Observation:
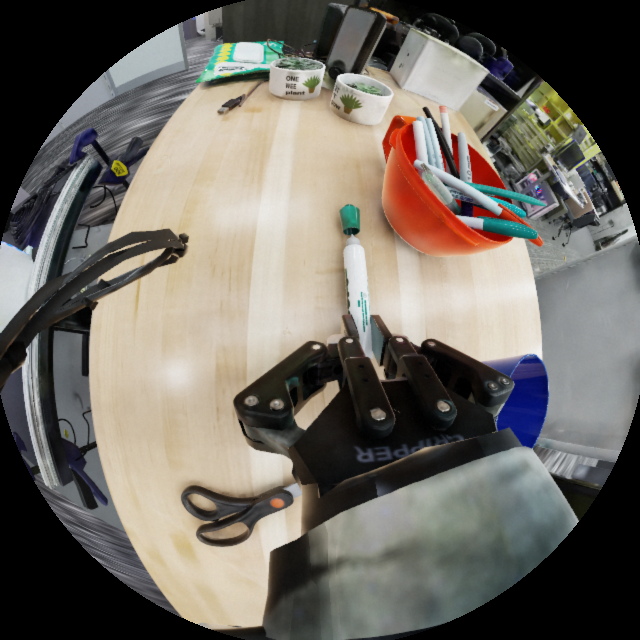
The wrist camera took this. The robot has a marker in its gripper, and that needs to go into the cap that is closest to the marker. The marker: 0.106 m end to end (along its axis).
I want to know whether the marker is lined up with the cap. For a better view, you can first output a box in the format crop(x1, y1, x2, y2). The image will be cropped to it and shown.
crop(300, 200, 400, 300)
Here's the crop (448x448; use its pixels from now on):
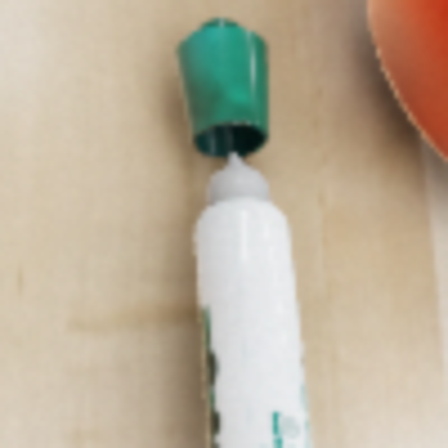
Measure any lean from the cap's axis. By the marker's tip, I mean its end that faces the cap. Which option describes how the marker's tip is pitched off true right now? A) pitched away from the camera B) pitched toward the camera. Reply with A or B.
A
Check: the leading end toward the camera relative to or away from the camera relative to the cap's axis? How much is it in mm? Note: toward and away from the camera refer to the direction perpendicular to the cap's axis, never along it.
Toward, 2.1 mm
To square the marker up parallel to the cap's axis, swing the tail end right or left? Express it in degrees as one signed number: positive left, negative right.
0
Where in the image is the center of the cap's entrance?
(230, 140)
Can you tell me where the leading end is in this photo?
(233, 154)
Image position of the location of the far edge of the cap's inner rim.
(232, 157)
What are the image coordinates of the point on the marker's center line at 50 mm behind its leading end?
(255, 393)
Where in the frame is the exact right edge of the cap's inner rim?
(266, 138)
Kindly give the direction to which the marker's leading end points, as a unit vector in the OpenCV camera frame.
[-0.02, -0.98, 0.22]
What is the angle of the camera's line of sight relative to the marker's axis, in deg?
56°
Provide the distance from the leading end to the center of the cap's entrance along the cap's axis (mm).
4.2 mm
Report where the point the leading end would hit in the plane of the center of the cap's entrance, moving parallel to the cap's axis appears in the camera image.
(231, 135)
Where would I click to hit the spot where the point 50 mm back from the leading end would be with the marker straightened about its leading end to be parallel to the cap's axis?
(255, 400)
